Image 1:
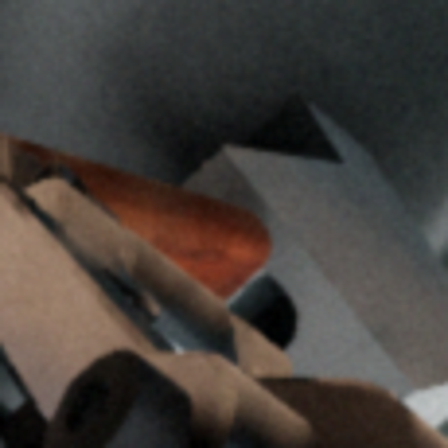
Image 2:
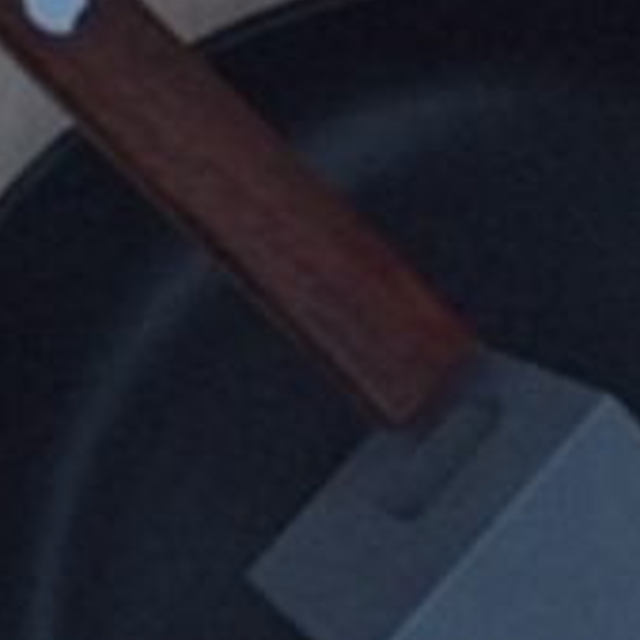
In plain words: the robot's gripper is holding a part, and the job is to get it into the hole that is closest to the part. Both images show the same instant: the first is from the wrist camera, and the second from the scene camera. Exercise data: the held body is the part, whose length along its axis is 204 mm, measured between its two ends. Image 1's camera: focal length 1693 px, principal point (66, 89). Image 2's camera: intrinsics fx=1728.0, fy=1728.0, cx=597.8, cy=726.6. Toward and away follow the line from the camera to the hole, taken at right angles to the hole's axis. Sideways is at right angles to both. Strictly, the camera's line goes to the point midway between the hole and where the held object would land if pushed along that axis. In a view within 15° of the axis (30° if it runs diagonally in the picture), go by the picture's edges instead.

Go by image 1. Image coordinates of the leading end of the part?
(223, 261)
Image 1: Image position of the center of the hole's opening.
(232, 331)
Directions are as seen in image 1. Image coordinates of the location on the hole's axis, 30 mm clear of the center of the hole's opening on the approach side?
(148, 341)
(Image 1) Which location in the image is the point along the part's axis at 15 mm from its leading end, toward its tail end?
(173, 248)
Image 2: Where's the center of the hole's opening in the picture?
(441, 456)
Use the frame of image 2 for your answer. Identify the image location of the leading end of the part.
(433, 387)
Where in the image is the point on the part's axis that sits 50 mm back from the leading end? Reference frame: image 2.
(131, 84)
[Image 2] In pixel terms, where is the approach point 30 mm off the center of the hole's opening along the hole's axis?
(273, 286)
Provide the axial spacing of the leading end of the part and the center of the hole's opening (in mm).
4 mm
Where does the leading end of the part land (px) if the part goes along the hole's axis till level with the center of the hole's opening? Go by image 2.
(451, 406)
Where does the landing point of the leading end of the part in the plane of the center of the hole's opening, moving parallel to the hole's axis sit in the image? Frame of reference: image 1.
(232, 261)
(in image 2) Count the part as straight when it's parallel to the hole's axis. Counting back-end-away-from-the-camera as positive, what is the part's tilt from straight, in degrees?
9 degrees
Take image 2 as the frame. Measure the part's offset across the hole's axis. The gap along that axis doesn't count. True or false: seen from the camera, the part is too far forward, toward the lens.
False
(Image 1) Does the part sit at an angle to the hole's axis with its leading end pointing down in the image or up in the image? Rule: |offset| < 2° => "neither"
down
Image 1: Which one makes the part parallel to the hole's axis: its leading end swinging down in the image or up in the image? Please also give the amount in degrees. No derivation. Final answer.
up, 7°
